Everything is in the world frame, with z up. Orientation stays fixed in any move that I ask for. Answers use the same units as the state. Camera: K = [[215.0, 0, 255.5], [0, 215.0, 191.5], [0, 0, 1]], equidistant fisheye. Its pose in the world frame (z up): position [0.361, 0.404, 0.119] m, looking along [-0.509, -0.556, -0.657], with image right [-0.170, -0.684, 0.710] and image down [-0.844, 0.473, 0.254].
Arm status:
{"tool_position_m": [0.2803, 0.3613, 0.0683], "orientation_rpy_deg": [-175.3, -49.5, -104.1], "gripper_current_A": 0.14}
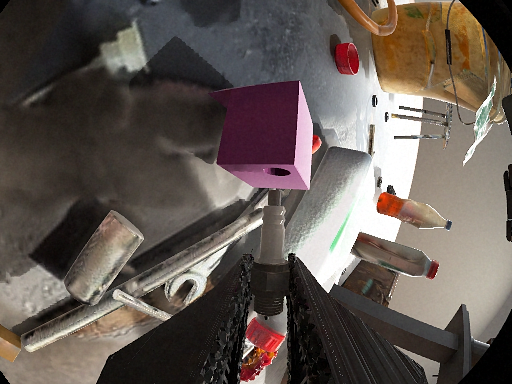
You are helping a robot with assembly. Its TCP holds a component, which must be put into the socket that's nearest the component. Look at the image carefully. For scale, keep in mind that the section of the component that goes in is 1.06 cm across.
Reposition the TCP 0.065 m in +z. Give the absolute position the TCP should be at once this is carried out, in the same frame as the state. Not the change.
[0.2803, 0.3613, 0.1333]
